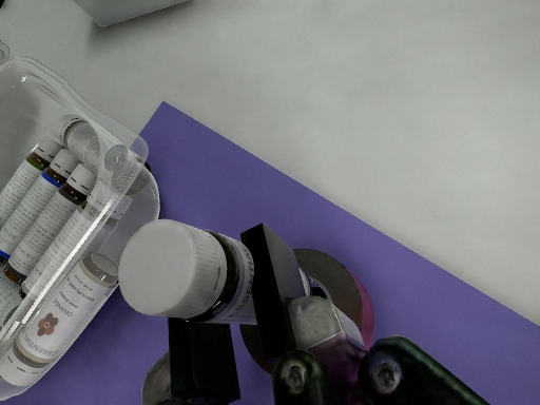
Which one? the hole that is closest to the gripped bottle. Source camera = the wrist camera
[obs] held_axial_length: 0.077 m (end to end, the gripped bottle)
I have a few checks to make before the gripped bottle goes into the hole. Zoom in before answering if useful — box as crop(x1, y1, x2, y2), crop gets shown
crop(120, 170, 350, 400)
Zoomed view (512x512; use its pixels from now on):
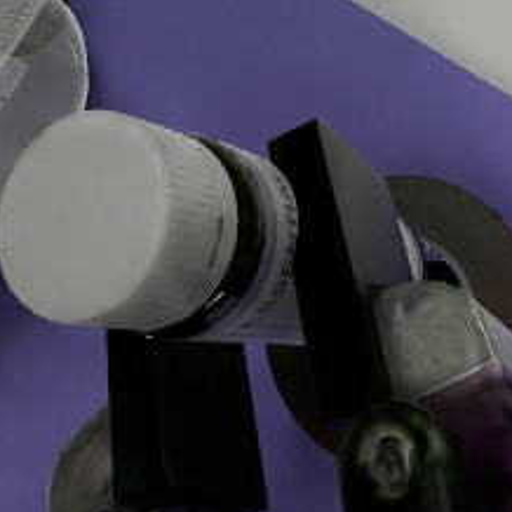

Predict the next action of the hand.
Tilt the gripped bottle's tail end 3 degrees toward the top of the picture, pivoting on its leading end. Shift the gripped bottle 6 mm toward the bottom of the picture and 4 mm toward the viewer. Then guide it straight in.
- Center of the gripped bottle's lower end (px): (364, 274)
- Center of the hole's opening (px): (395, 318)
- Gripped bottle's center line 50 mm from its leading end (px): (215, 242)
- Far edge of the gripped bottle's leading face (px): (306, 257)
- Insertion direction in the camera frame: [0.40, 0.32, 0.86]
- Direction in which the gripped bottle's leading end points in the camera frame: [0.40, 0.27, 0.88]
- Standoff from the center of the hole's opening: 8 mm
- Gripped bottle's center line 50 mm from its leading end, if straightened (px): (216, 222)
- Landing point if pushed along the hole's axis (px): (381, 280)
